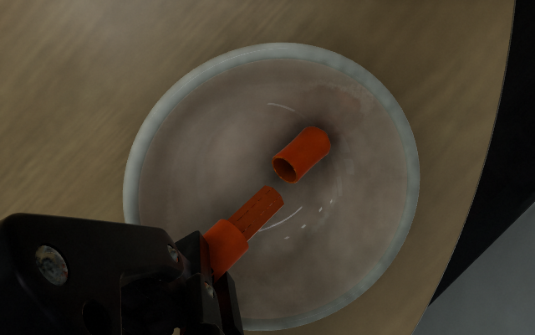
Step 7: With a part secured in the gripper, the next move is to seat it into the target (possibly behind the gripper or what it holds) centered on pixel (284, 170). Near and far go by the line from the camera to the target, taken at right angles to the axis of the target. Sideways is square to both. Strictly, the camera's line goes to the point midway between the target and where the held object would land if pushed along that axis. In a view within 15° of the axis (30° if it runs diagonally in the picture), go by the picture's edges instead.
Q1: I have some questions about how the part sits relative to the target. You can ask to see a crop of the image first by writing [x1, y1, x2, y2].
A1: [200, 120, 340, 260]
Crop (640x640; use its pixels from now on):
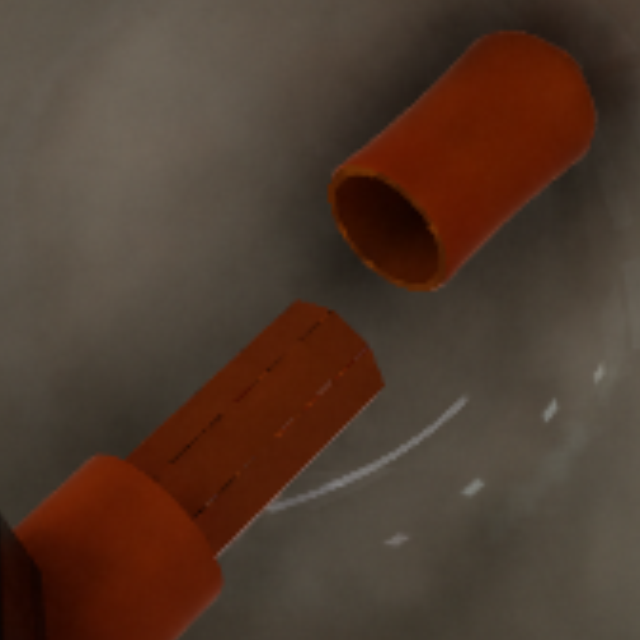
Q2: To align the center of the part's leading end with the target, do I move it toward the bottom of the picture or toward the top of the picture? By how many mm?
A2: 6 mm up
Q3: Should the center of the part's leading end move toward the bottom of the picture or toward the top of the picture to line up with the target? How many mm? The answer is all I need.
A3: 6 mm up
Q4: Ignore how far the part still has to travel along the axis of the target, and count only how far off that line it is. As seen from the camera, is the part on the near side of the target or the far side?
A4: near
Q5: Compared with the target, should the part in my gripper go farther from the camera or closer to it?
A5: It should go farther from the camera.
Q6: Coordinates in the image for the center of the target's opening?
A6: (386, 229)
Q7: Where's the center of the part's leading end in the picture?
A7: (333, 351)
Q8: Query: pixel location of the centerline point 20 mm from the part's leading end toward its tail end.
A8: (203, 478)
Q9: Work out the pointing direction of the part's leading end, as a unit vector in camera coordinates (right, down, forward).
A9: [0.64, -0.57, 0.51]
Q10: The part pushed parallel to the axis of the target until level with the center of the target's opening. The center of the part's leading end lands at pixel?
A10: (440, 249)
